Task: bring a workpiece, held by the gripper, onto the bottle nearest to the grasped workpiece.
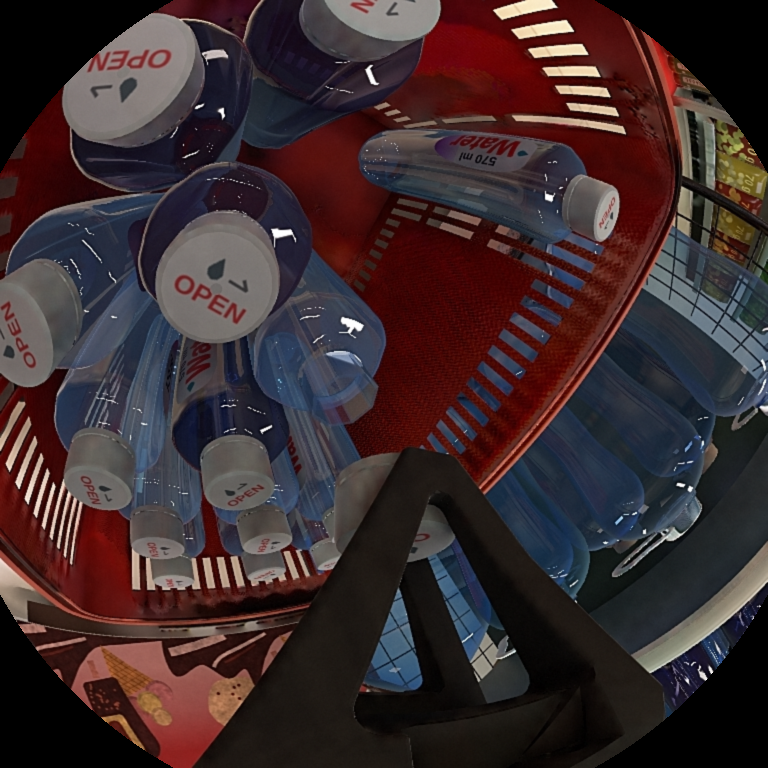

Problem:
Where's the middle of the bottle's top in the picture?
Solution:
x=345, y=401
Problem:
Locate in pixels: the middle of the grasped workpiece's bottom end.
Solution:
x=390, y=486
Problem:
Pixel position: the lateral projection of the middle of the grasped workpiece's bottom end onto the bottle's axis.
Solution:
x=391, y=484
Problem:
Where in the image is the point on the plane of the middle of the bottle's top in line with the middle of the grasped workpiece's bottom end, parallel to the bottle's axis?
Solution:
x=344, y=402
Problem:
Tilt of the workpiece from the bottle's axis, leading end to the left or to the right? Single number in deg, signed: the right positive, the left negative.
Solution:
19.8
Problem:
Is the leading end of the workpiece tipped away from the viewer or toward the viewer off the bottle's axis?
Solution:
away
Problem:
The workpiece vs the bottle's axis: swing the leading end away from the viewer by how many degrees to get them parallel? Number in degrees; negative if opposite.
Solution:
-10.9
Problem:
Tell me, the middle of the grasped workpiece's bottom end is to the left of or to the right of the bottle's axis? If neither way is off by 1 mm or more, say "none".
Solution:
none
